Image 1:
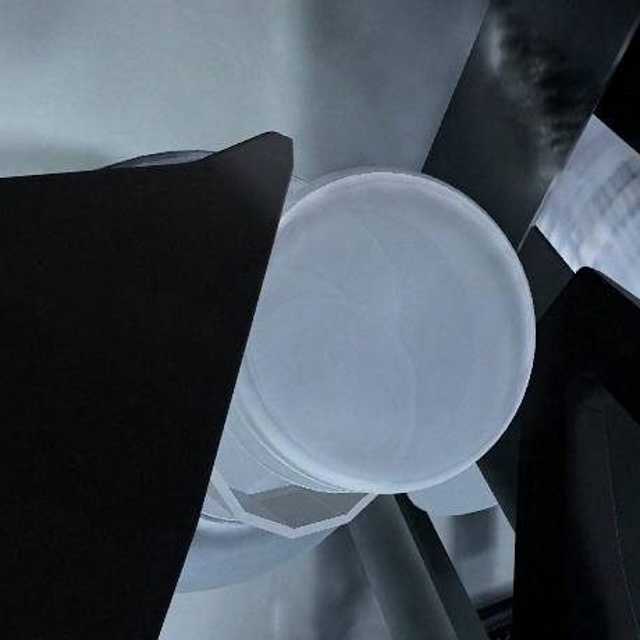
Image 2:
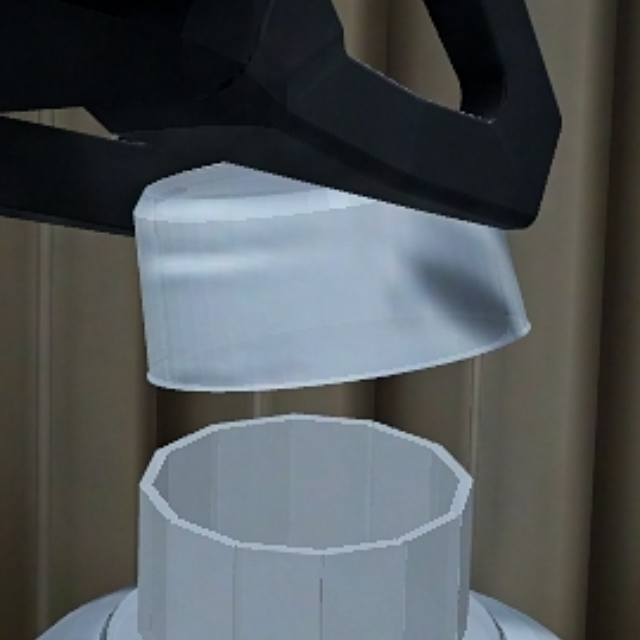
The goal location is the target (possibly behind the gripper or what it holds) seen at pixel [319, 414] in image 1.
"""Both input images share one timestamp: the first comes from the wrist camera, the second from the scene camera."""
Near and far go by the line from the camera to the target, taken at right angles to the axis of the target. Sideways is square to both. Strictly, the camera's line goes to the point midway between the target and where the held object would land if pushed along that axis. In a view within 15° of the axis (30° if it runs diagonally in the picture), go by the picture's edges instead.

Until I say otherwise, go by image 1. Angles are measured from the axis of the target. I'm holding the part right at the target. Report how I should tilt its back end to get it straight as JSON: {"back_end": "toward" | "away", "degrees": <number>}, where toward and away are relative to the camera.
{"back_end": "away", "degrees": 15}
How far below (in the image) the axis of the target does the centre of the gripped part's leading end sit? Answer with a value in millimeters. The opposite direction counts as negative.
-12
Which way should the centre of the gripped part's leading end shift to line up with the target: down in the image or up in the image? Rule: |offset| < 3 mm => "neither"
down
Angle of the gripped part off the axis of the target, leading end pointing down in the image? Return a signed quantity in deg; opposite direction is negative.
+6
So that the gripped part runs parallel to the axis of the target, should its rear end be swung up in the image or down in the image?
down
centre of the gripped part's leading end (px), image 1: [356, 335]
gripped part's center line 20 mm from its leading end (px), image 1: [405, 322]
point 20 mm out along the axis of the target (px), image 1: [386, 444]
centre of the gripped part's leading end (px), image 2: [338, 350]
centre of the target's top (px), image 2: [306, 481]
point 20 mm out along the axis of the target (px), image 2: [310, 312]
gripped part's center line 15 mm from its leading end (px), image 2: [321, 217]
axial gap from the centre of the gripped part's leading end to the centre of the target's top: 10 mm
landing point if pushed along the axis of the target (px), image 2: [336, 434]
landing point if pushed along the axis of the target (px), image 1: [324, 327]
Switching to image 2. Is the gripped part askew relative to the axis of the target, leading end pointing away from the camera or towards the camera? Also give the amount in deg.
towards, 14°
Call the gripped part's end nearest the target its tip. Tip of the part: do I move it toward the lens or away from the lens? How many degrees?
Away from the lens, 14°
